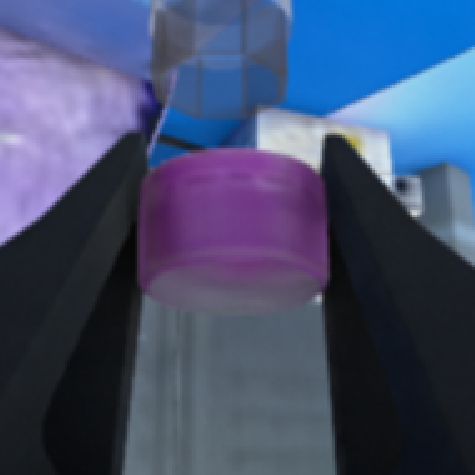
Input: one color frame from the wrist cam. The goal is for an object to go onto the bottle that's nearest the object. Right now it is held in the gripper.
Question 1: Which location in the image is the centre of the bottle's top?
(219, 87)
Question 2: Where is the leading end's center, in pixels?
(232, 192)
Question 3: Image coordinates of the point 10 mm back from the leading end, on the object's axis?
(233, 249)
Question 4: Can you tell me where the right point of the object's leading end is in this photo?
(324, 191)
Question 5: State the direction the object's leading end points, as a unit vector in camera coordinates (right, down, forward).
[-0.02, -0.81, 0.59]
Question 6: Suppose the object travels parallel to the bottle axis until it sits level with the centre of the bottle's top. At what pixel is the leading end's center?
(233, 92)
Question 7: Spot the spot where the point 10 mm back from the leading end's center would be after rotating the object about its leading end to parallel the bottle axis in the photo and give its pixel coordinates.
(232, 250)
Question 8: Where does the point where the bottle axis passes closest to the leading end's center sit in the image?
(217, 188)
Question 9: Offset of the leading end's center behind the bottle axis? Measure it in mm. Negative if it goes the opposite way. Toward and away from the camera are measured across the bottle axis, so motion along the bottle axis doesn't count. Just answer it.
+1.6
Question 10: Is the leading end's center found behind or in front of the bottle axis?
Behind
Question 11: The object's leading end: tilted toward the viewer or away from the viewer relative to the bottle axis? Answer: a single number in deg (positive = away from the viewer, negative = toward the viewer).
+4
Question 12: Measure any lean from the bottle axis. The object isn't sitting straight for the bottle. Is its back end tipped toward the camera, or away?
Toward
